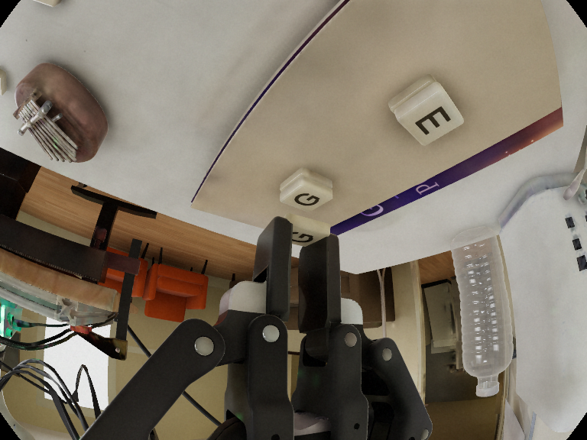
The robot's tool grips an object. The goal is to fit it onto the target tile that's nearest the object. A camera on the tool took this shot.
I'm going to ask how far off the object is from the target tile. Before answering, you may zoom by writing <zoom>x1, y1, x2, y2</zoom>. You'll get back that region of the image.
<zoom>210, 150, 320, 260</zoom>
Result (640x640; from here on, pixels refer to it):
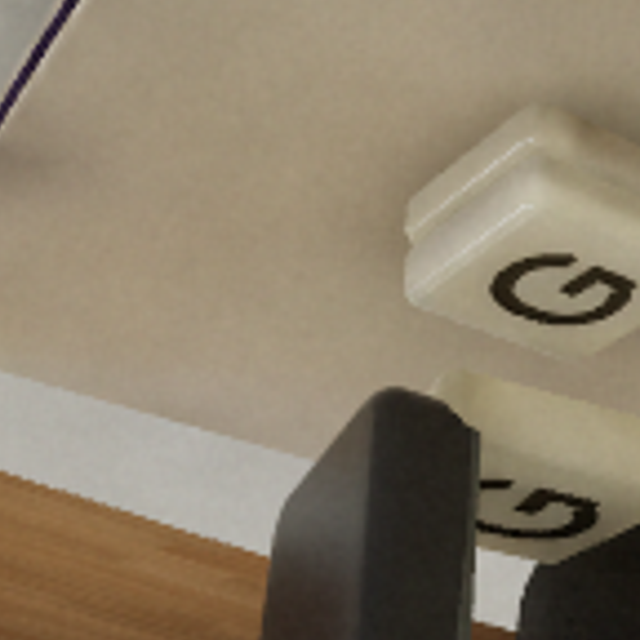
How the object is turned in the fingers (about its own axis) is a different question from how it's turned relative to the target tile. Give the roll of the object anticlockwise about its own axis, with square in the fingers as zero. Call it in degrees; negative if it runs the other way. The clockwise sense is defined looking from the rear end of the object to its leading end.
+6
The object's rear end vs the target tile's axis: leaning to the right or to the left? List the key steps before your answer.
Leading end at x=528, y=449
10 mm back along its center line: x=515, y=578
If it were straight, that would be at x=527, y=578
The difference has a component of 12.0 px to the left
At about 14.24 px/mm, that's 12.0 / 14.24 = 0.8 mm
Its rear end leans asin(0.8 / 10) = 5° that way, so its leading end points to the right
So: left
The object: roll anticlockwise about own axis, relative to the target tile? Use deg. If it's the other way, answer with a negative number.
+15
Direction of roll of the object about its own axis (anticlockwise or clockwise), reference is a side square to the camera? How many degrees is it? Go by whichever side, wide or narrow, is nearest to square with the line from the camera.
clockwise, 20°
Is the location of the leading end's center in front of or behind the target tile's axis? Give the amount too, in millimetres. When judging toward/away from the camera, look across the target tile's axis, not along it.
in front, 6.6 mm
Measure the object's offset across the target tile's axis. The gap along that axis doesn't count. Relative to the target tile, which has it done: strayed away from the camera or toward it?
toward
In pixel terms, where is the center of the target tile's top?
x=557, y=294
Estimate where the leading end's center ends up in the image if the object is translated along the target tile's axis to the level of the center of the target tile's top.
x=529, y=252
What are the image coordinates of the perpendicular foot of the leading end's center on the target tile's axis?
x=558, y=484
